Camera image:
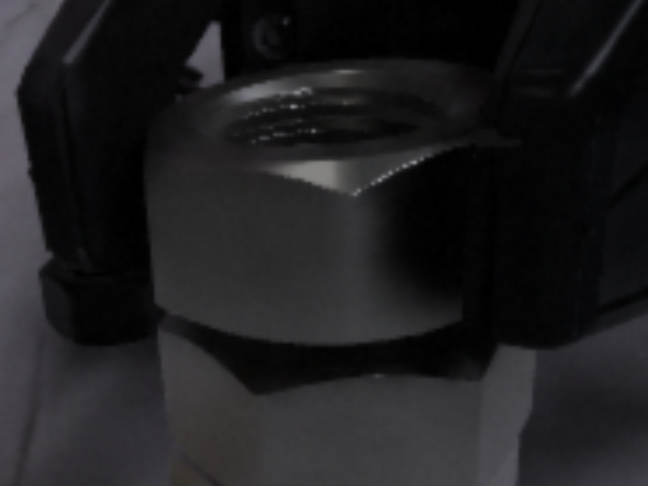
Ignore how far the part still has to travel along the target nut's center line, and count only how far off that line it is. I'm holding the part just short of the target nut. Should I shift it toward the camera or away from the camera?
I should shift it away from the camera.
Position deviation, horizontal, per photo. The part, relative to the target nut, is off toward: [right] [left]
Left
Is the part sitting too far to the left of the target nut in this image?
Yes
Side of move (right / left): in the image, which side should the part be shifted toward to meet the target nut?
Right
